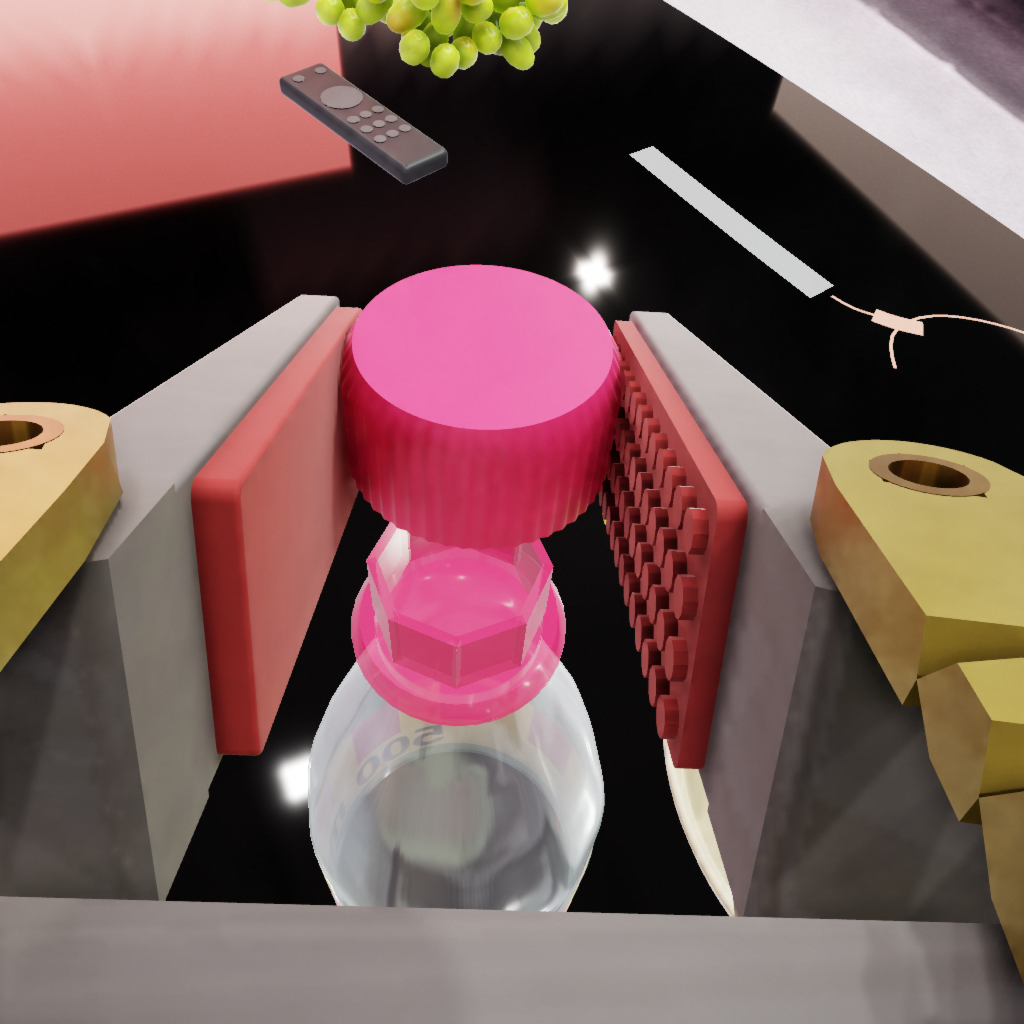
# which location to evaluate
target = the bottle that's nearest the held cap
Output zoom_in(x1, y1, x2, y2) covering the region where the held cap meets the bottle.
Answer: zoom_in(200, 220, 730, 750)
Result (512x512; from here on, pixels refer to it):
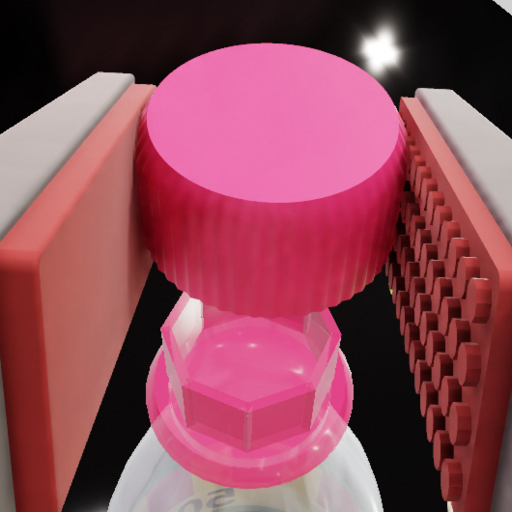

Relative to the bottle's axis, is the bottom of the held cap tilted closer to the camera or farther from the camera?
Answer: Closer

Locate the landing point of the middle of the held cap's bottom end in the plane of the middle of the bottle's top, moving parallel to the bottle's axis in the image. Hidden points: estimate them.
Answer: (265, 316)

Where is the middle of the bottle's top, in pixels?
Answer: (251, 331)

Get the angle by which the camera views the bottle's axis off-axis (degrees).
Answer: 32.7

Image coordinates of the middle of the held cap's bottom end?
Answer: (269, 220)

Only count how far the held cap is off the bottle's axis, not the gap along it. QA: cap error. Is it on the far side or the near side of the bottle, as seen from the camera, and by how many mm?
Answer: Far side, 3 mm

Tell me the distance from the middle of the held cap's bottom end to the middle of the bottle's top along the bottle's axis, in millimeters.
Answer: 21

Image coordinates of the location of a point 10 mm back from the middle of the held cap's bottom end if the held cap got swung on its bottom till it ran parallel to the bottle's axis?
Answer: (272, 163)

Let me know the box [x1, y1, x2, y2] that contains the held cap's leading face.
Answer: [143, 139, 393, 318]

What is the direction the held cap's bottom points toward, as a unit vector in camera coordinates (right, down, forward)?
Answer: [-0.06, 0.66, 0.75]

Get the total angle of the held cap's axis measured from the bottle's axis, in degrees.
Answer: 5.0
